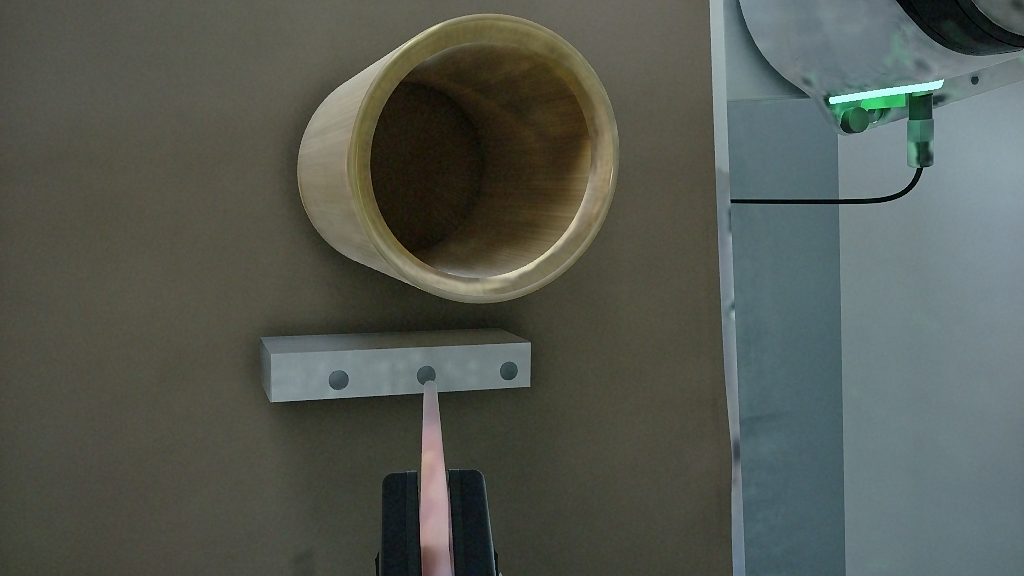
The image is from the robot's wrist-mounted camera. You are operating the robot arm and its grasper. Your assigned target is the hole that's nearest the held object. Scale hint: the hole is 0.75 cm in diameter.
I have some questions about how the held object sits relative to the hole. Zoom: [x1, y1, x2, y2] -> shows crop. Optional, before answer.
[390, 330, 490, 430]
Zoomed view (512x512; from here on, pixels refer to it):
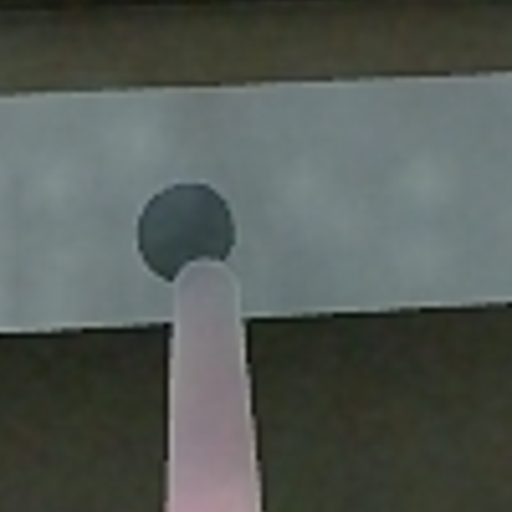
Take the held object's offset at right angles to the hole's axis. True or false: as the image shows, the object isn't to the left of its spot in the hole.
True
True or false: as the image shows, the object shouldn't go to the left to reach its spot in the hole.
False
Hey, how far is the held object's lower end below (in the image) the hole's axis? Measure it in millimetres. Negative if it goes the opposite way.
4
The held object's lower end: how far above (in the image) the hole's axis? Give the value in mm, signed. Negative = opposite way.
-4
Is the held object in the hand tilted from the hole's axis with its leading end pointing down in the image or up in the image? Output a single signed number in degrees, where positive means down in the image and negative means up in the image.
1
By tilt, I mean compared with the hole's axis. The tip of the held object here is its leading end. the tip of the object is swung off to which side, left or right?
right
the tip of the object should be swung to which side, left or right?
left
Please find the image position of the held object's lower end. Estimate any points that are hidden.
(205, 285)
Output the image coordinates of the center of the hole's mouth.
(185, 232)
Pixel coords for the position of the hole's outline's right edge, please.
(235, 229)
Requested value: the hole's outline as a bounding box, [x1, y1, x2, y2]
[136, 182, 234, 282]
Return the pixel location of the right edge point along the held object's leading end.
(236, 285)
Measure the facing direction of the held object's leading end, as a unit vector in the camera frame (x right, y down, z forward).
[-0.09, -0.08, 0.99]
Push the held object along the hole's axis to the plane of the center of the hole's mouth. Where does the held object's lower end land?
(196, 278)
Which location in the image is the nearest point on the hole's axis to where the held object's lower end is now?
(195, 239)
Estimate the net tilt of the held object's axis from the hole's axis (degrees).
14°
